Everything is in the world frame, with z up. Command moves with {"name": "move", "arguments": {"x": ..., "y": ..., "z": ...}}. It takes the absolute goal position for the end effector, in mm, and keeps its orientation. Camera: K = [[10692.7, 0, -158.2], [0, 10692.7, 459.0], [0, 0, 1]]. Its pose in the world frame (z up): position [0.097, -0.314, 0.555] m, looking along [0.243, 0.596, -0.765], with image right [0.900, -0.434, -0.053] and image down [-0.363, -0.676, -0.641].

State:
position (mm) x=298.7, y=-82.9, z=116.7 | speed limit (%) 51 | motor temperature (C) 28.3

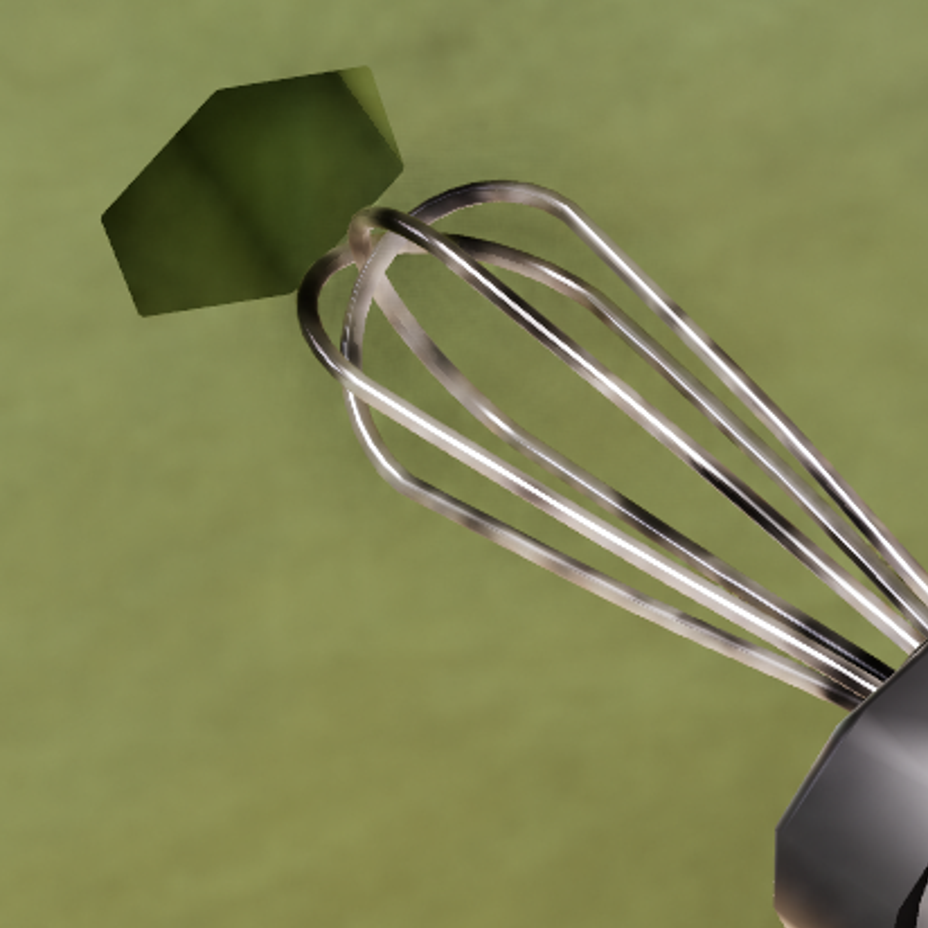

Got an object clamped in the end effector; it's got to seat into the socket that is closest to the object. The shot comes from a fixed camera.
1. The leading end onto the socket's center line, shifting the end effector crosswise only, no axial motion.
{"name": "move", "arguments": {"x": 295.4, "y": -82.9, "z": 117.9}}
